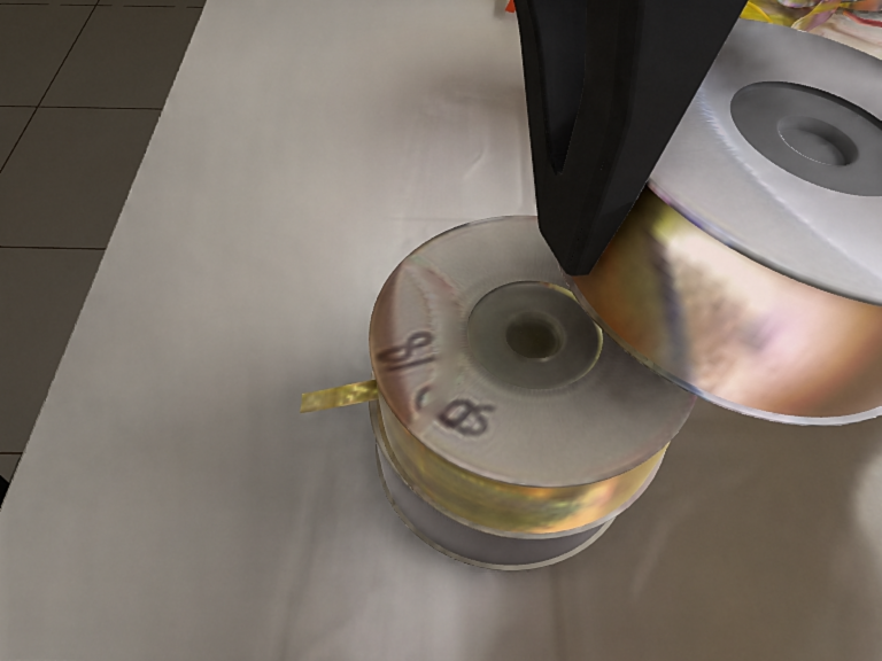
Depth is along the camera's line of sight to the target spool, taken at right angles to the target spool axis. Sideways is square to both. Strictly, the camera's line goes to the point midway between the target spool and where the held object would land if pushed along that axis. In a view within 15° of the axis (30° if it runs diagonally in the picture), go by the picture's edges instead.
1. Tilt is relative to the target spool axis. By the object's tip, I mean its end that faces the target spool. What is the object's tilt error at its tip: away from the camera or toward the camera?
The tip is off by 6° toward the camera.
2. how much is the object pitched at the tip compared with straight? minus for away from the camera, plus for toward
+6°
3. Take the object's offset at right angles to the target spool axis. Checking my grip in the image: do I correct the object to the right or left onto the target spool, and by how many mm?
Left, 31 mm
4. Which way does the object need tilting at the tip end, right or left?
Right
